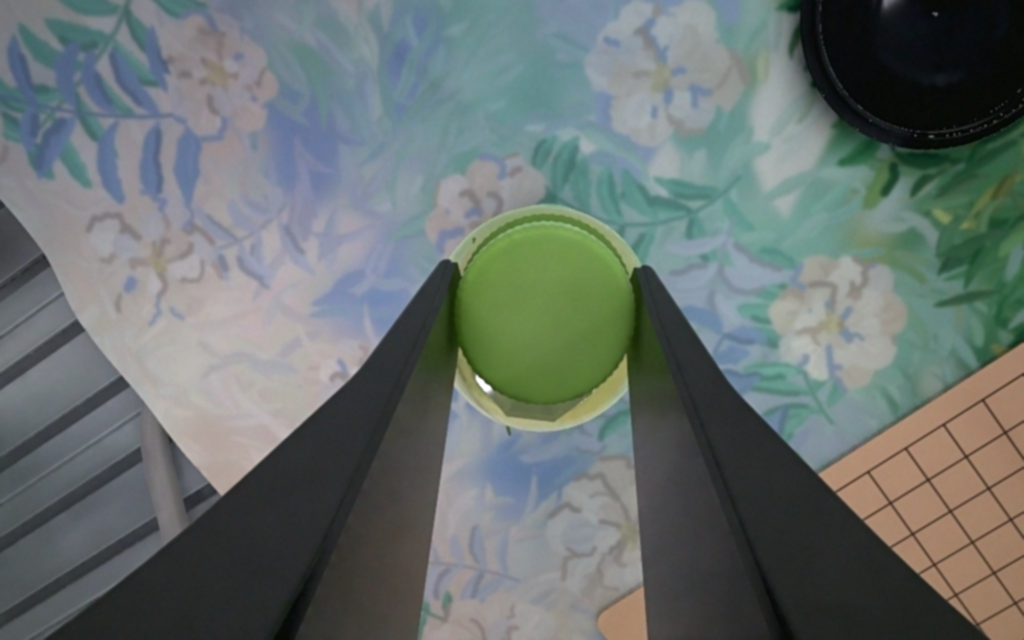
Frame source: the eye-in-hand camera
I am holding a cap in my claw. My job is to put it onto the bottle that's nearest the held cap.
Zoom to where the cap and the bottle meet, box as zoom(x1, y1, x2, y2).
zoom(370, 80, 800, 510)
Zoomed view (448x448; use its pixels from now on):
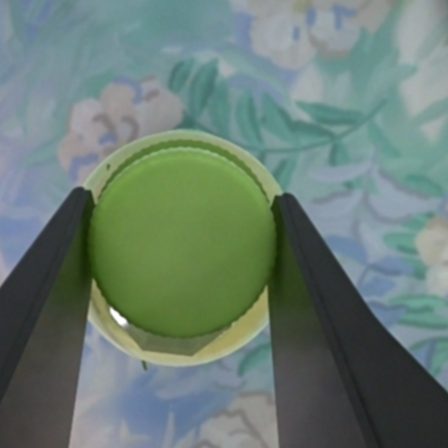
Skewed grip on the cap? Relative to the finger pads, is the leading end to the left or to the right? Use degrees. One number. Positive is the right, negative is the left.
0
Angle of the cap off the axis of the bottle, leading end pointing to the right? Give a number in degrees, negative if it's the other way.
-1
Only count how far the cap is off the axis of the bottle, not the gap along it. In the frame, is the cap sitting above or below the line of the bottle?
Above
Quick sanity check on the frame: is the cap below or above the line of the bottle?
Above
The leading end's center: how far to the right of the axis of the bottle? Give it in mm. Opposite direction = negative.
1.6
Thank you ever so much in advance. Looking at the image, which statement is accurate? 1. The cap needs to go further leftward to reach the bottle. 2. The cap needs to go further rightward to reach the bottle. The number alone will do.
1
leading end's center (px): (181, 231)
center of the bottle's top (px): (174, 295)
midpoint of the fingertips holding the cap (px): (175, 202)
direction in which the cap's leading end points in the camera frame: [0.05, -0.18, 0.98]
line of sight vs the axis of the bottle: 14°
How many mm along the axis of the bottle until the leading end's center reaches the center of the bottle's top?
Unclear when looking along the axis: probably 0 to 14 mm. A side view would settle it.
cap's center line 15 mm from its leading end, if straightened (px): (180, 244)
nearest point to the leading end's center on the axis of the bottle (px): (172, 310)
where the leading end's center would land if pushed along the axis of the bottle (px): (182, 222)
